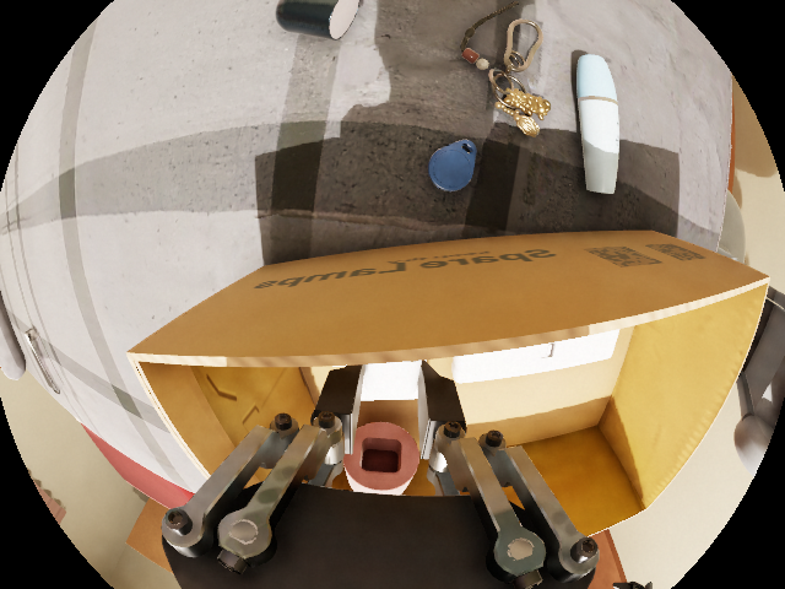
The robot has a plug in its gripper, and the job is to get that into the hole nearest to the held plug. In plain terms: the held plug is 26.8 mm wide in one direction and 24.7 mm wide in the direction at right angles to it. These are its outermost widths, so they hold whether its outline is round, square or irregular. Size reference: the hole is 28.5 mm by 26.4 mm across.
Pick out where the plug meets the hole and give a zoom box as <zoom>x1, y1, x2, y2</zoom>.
<zoom>290, 340, 450, 500</zoom>
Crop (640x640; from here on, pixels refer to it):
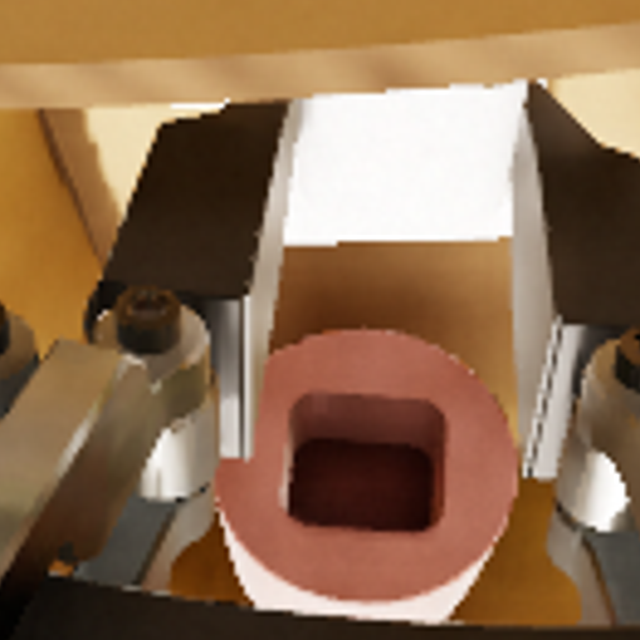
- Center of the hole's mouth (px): [365, 461]
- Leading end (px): [403, 158]
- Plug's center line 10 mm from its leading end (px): [408, 108]
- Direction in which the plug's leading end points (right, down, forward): [-0.07, 0.84, 0.54]
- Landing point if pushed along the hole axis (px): [376, 364]
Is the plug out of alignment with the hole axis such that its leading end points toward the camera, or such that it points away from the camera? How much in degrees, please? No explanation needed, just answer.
6° toward
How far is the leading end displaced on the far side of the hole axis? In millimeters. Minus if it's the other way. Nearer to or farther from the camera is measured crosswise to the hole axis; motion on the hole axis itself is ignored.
19.7
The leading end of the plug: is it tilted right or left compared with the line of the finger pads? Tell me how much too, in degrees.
0°
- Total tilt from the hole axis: 6°
